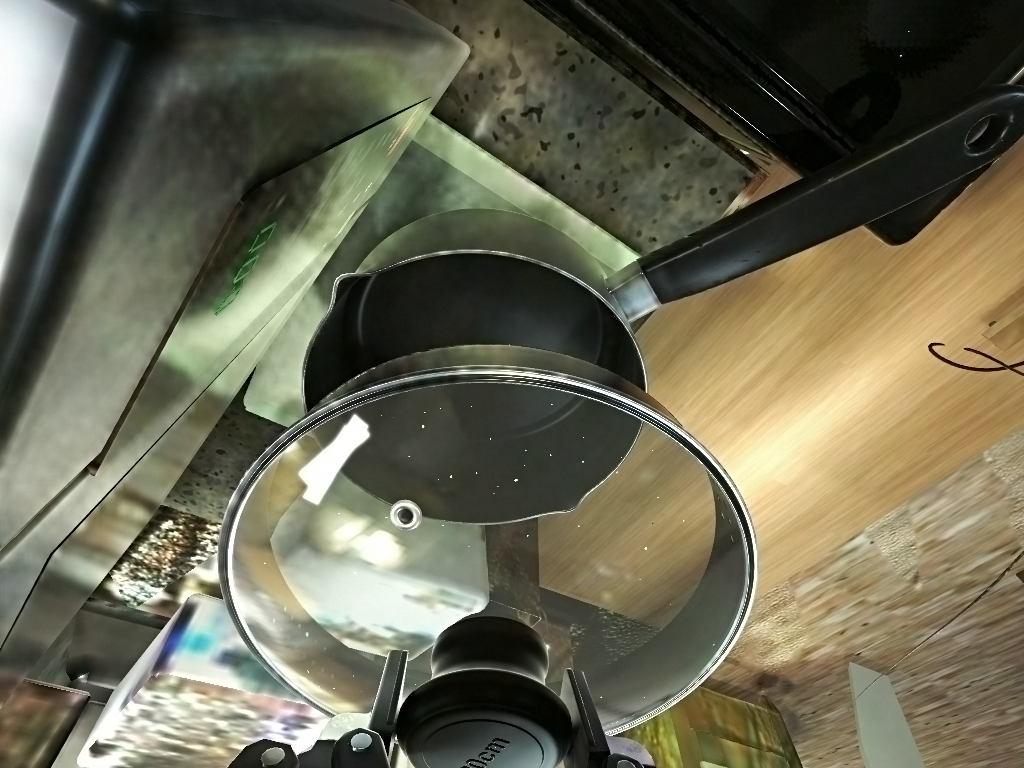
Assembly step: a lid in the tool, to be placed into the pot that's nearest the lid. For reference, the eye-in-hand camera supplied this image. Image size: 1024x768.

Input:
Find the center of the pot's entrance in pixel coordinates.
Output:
(478, 413)

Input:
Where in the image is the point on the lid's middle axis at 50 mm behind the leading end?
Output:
(489, 654)

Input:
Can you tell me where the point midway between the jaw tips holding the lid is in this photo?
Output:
(484, 679)

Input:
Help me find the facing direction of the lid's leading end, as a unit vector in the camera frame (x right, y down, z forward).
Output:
[0.00, -0.44, 0.90]

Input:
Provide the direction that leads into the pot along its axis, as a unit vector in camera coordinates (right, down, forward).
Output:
[-0.01, -0.58, 0.82]

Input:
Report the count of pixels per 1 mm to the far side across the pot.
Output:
1.3

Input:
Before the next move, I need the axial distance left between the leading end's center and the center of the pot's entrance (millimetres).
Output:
95.7 mm

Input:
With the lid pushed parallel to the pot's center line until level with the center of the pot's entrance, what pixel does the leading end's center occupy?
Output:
(497, 414)

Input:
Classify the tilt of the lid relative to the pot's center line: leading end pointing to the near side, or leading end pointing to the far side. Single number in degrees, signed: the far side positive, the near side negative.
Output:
+9

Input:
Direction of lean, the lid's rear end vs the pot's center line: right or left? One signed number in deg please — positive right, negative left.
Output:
-1

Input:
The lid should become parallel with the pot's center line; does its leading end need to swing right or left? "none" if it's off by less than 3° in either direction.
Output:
none
